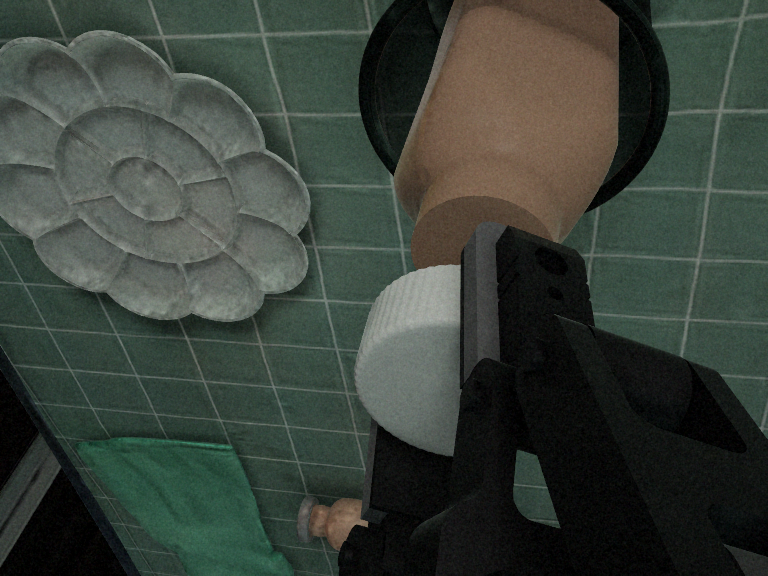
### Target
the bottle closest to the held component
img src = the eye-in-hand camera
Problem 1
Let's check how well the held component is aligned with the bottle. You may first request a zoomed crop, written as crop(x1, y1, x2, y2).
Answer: crop(220, 110, 580, 470)
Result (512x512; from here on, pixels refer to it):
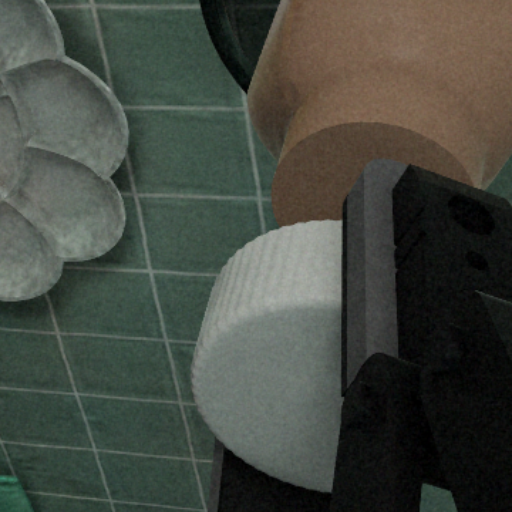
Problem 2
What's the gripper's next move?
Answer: Move the held component 2.1 mm farther from the camera. Then guide it straight on.
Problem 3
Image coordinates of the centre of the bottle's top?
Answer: [372, 207]
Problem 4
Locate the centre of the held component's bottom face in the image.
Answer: [346, 326]
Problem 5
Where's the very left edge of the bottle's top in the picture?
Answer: [270, 188]
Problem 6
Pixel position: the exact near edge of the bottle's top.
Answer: [389, 123]
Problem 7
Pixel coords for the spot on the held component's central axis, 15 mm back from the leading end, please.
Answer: [332, 403]
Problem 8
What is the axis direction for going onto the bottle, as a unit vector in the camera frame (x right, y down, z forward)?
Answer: [0.21, -0.67, 0.71]
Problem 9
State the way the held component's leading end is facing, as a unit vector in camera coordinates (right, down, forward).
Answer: [0.20, -0.65, 0.73]
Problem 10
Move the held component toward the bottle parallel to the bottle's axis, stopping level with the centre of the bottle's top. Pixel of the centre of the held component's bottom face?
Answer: [372, 197]
